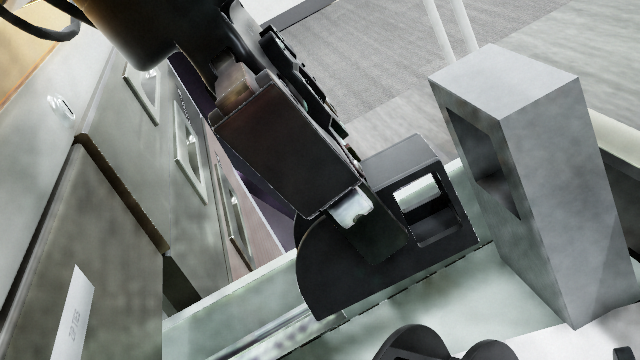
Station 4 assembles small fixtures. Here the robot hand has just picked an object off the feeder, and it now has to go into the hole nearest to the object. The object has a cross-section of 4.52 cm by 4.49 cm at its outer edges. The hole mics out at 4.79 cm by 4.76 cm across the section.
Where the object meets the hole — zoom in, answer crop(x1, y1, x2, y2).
crop(290, 10, 640, 360)
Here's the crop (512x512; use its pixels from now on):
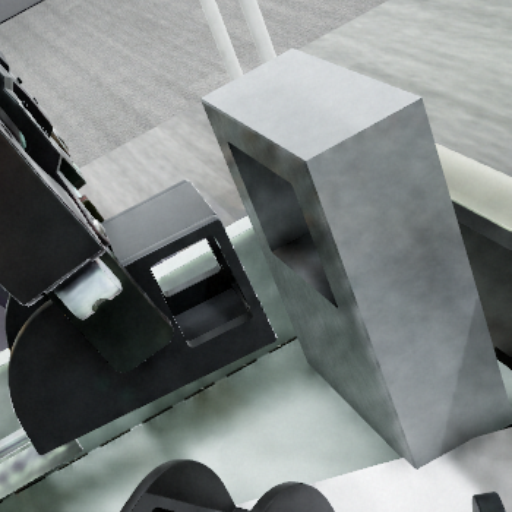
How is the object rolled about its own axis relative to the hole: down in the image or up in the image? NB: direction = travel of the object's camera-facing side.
up
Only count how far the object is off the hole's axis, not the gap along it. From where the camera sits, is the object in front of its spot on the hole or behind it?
in front
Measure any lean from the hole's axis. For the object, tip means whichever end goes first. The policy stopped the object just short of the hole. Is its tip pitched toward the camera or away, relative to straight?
Its tip is pitched toward the camera.
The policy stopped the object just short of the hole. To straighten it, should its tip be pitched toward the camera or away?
Its tip should be pitched away from the camera.
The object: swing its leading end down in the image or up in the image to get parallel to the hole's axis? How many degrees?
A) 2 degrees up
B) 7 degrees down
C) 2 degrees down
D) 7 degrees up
A
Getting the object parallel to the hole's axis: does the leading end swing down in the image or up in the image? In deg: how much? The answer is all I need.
2 degrees up
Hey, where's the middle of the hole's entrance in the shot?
[280, 221]
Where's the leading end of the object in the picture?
[231, 255]
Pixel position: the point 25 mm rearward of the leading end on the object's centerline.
[161, 290]
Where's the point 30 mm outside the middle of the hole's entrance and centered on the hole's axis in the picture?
[200, 265]
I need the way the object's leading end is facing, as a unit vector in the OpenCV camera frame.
[0.88, -0.46, -0.11]
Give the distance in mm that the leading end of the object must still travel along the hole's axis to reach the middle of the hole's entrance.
20.7 mm
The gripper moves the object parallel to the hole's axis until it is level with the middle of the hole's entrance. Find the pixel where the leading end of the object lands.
[287, 224]
